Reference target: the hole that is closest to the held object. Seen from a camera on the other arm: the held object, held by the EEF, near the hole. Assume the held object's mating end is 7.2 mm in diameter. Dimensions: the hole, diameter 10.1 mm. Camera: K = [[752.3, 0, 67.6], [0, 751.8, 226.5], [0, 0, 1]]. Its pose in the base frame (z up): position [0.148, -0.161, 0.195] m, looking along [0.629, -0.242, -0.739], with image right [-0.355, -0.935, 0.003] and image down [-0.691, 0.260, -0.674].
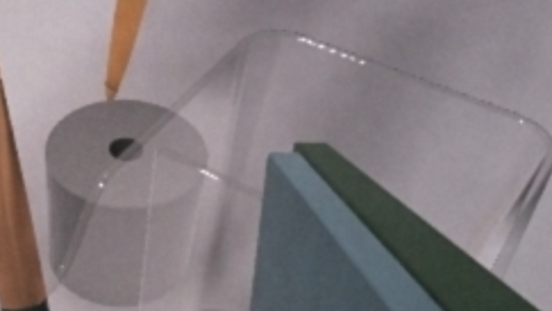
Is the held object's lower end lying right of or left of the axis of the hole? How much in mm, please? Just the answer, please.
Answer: 5.7 mm left
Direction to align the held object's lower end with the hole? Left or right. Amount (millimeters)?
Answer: 5.7 mm right
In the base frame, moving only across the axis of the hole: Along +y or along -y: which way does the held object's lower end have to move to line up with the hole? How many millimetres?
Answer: 5.9 mm -y
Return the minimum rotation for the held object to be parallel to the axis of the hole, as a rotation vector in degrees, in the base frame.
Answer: [-5, 6, 0]
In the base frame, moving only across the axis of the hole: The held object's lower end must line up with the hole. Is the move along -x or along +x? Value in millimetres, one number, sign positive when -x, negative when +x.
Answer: 0.9
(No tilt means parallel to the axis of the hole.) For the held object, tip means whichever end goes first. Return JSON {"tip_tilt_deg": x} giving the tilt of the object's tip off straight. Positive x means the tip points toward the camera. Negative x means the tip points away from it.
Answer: {"tip_tilt_deg": -4}
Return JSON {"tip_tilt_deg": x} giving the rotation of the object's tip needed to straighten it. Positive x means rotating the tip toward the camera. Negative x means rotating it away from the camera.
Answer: {"tip_tilt_deg": 4}
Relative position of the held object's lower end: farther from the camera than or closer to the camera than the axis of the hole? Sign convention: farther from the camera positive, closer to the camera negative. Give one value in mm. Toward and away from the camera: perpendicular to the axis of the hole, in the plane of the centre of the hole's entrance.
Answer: -1.7
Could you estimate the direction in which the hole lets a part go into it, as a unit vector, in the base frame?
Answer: [0.00, 0.00, -1.00]
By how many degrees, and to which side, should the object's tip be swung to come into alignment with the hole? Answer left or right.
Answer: 7 degrees, right
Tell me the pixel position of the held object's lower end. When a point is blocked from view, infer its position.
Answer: [108, 103]
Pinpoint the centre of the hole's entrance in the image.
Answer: [126, 149]
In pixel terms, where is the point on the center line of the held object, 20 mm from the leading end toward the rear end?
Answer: [122, 43]
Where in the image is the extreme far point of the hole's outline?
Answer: [126, 137]
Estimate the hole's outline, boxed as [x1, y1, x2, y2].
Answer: [108, 137, 143, 161]
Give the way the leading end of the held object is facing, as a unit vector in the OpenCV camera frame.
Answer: [-0.13, 0.61, 0.78]
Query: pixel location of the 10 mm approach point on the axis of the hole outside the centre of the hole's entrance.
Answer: [128, 122]
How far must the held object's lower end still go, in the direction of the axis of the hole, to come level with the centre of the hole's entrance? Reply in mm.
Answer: 17.6 mm
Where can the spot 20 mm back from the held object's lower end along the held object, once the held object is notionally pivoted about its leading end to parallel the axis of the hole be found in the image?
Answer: [112, 39]
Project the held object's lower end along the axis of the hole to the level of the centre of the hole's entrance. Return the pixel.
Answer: [105, 152]
